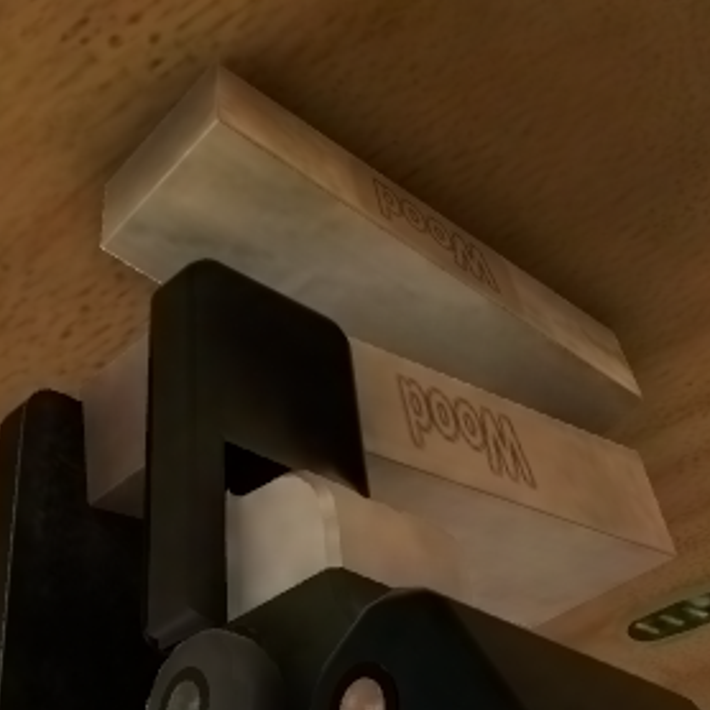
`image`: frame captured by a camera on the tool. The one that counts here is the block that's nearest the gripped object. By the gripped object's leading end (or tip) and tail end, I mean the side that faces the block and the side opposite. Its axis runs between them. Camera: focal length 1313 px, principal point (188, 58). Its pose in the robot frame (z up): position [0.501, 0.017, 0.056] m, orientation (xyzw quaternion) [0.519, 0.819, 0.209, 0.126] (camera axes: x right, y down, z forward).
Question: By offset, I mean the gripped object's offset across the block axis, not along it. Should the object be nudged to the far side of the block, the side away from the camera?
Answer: No

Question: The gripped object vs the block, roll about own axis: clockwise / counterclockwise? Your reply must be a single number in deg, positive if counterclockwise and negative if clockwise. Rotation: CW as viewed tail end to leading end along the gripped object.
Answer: -1

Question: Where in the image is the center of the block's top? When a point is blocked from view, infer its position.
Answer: (382, 328)

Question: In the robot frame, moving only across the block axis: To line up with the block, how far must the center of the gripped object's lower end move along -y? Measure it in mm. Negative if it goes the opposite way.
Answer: -0.5

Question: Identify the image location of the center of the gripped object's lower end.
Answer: (380, 421)

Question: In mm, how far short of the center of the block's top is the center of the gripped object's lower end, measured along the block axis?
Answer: 13.9 mm

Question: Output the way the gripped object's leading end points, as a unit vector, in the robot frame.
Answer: [-0.22, -0.21, -0.95]

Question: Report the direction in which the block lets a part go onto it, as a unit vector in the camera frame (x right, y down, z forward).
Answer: [-0.01, -0.47, 0.88]

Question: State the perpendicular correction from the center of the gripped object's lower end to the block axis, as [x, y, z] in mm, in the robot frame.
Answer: [-3.8, 0.5, 0.0]

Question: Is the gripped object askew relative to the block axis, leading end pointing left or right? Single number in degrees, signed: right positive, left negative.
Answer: -2

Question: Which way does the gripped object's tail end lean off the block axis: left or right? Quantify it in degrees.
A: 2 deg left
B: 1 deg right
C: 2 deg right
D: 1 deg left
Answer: C

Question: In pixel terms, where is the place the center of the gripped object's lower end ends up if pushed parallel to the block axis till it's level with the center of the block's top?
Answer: (365, 346)

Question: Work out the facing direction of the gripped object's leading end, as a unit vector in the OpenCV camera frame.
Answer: [-0.11, -0.71, 0.70]

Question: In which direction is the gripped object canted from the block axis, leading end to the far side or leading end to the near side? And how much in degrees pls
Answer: Near side, 18 deg

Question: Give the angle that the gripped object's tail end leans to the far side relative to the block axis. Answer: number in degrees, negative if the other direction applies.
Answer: 18
